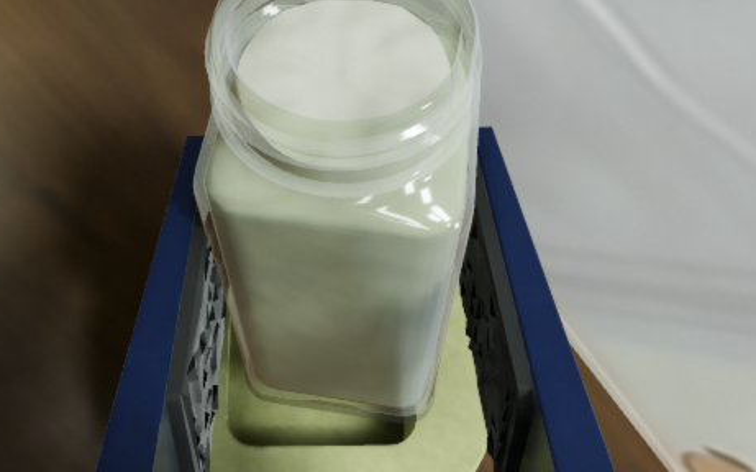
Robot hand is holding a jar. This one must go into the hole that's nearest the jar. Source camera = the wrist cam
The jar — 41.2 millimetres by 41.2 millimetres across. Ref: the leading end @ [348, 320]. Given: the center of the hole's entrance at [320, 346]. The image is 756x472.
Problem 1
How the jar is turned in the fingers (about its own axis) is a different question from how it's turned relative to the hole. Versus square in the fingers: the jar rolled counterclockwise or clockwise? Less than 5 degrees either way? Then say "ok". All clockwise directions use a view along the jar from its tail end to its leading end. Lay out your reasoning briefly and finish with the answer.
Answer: Across its leading end, its midline runs from [259, 307] to [439, 333]
Square in the fingers, that would run from [257, 322] to [439, 317]
So it's rolled about 10° clockwise
Answer: clockwise
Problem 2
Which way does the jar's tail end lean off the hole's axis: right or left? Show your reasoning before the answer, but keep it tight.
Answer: Leading end at [348, 320]
50 mm back along its center line: [346, 209]
If it were straight, that would be at [378, 231]
The difference has a component of 37.3 px left
At about 5.65 px/mm, that's 37.3 / 5.65 = 6.6 mm
Its tail end leans asin(6.6 / 50) = 8° that way, so its leading end points right
Answer: left
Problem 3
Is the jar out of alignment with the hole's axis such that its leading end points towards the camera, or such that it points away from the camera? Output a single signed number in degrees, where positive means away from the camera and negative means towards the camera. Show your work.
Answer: If it were straight, the jar would be seen about 19° from end-on
It's seen about 22° from end-on
Its tail end leans 22 - 19 = 3° away from the camera, so its leading end points towards the camera
Answer: -3
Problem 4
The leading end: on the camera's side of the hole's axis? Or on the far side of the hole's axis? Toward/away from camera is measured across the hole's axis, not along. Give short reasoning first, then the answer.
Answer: Leading end at [348, 320], hole at [320, 346]
Gap along the axis ≈ 5.9 mm
Pushed straight in, it lands at [345, 328]
Its miss has a component of 26.0 px away from the camera
Scale that way ≈ 4.3 px/mm
Offset = 26.0 / 4.3 = 6.0 mm
Answer: far side
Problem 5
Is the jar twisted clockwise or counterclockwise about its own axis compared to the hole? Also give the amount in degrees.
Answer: 11 degrees clockwise
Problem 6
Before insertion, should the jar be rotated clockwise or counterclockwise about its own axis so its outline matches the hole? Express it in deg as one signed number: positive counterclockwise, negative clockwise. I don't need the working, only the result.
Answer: 11
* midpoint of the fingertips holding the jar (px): [340, 190]
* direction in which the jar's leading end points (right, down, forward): [0.03, 0.63, 0.78]
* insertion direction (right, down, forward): [-0.08, 0.56, 0.83]
